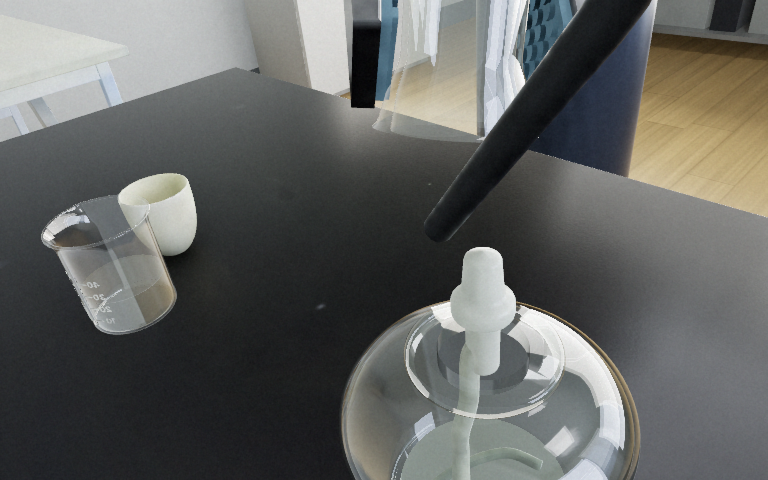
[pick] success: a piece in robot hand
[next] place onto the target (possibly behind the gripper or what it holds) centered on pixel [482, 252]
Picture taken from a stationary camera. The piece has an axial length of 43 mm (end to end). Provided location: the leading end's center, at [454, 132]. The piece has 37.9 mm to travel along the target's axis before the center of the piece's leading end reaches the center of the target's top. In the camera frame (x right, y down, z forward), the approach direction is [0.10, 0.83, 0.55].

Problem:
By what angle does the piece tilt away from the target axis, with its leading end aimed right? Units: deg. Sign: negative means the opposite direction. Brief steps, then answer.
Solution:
Leading end at [454, 132]
20 mm back along its center line: [462, 31]
If it were straight, that would be at [451, 34]
The difference has a component of 11.0 px right
At about 5.19 px/mm, that's 11.0 / 5.19 = 2.1 mm
Its top leans asin(2.1 / 20) = 6° that way, so its leading end points left
=> -6
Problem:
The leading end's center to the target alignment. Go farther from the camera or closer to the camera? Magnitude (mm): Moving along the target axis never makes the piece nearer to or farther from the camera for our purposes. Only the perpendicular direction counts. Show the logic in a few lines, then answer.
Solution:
Leading end at [454, 132], target at [482, 252]
Gap along the axis ≈ 37.9 mm
Pushed straight on, it lands at [458, 275]
Its miss has a component of 22.6 px closer to the camera
Scale that way ≈ 2.34 px/mm
Offset = 22.6 / 2.34 = 9.7 mm
=> 9.7 mm farther
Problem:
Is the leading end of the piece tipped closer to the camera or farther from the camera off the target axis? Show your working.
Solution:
If it were straight, the piece would be seen about 67° from end-on
It's seen about 83° from end-on
Its top leans 83 - 67 = 16° farther from the camera, so its leading end points closer to the camera
=> Closer
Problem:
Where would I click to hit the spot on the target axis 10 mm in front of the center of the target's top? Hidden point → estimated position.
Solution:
[482, 220]
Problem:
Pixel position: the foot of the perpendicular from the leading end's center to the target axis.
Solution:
[482, 114]
